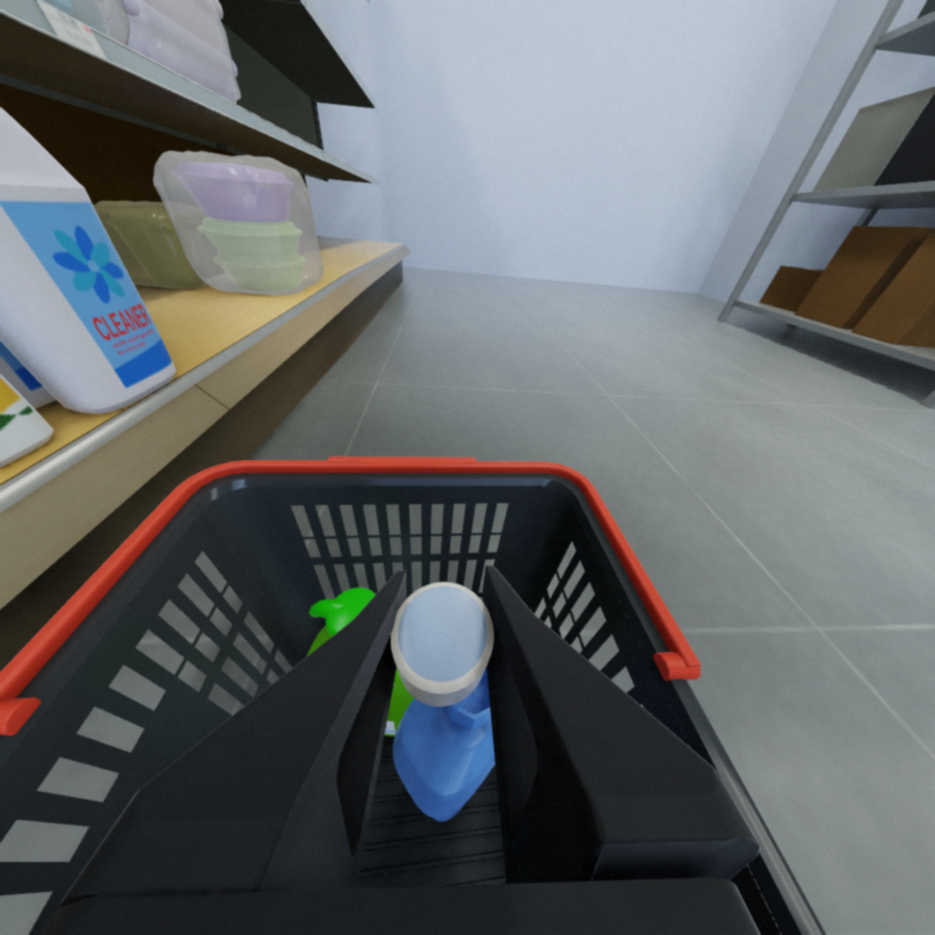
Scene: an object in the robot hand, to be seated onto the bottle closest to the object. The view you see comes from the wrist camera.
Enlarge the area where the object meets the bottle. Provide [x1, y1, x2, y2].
[320, 570, 550, 800]
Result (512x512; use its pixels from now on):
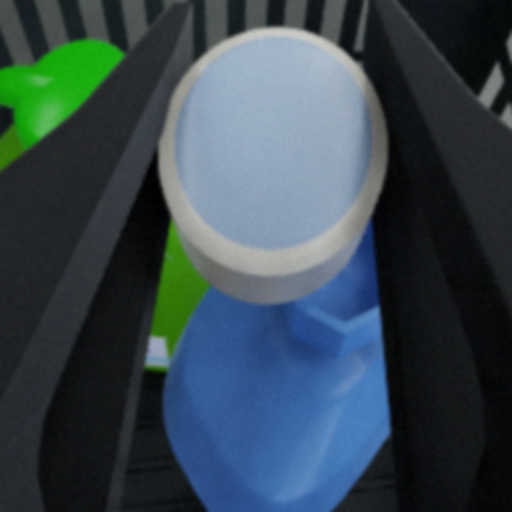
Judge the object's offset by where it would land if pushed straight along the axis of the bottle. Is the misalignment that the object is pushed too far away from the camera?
No
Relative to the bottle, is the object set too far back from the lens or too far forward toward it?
Too far forward toward the lens, 4.1 mm.
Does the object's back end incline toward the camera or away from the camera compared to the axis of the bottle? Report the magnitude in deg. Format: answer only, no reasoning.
toward, 5°
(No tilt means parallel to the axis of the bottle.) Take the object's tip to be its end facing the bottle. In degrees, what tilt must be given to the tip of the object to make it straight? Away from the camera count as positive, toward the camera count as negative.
-5°
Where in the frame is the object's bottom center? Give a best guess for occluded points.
(273, 182)
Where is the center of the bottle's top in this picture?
(343, 250)
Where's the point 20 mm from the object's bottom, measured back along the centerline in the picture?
(274, 136)
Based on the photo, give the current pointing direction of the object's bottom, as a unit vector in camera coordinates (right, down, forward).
[-0.07, 0.72, 0.69]
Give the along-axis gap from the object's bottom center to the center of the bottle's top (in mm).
35.1 mm
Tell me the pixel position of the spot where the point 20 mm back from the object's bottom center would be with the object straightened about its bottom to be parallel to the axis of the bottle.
(276, 121)
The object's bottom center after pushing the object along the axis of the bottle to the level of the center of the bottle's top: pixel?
(268, 261)
